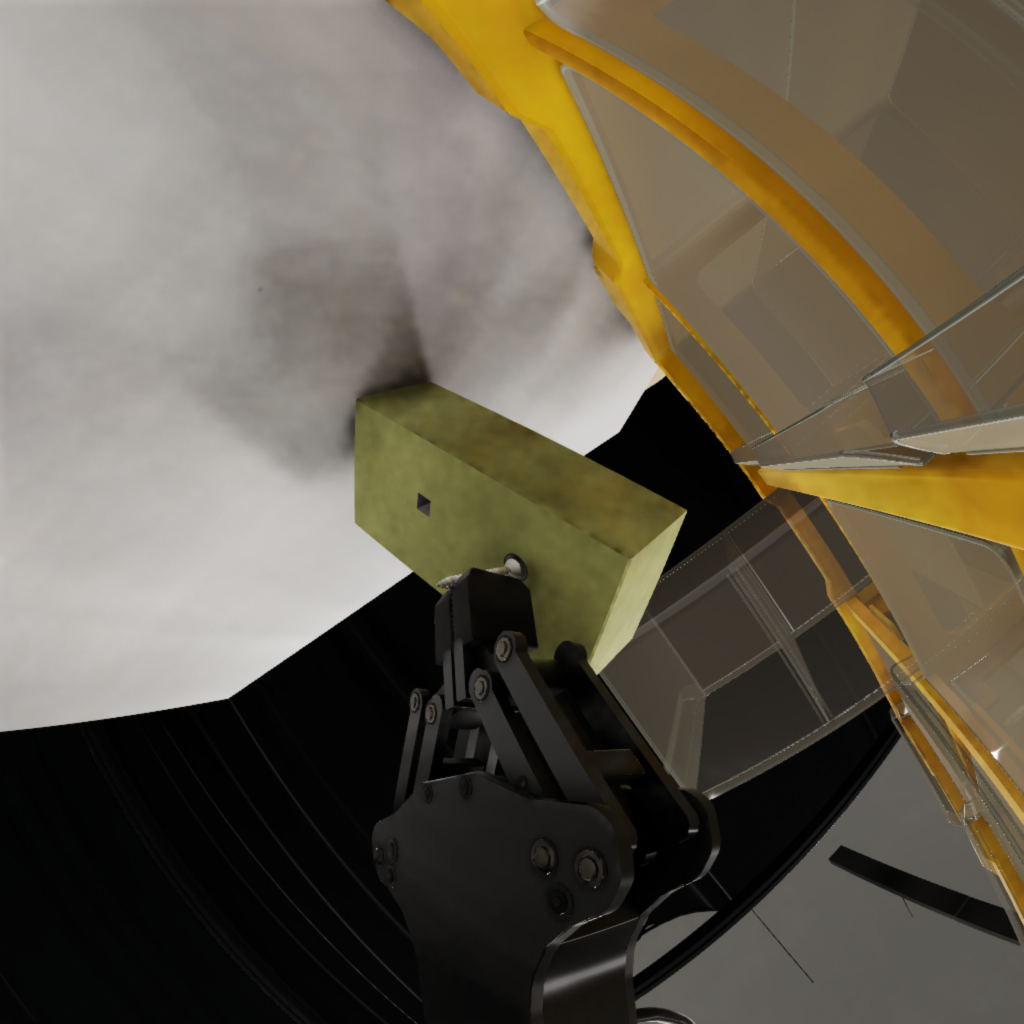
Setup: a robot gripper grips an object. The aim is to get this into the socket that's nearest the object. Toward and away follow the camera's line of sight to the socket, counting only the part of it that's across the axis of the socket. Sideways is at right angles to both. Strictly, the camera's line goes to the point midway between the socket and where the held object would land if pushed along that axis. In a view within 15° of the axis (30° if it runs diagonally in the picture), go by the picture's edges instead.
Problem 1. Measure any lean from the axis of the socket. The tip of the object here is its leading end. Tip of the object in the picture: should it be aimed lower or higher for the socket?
higher
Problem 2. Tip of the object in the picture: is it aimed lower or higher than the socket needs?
lower
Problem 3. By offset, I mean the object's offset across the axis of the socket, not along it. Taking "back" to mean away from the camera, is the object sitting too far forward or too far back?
too far forward
